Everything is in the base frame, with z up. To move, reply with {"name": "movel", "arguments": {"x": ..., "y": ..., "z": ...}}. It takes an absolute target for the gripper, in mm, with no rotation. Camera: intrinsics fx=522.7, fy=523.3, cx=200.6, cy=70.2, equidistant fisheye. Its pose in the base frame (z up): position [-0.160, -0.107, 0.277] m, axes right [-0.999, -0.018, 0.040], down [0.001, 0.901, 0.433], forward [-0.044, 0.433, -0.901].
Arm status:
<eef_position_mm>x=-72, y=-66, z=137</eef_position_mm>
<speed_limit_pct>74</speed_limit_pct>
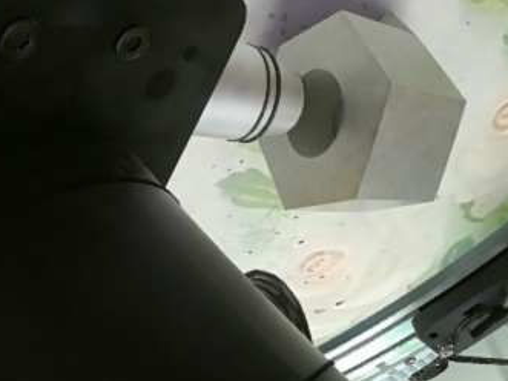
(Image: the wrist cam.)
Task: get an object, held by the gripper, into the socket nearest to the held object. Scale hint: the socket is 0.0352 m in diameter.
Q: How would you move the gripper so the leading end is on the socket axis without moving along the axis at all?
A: {"name": "movel", "arguments": {"x": -71, "y": -63, "z": 136}}
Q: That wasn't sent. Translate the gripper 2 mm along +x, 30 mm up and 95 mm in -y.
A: {"name": "movel", "arguments": {"x": -70, "y": -161, "z": 167}}
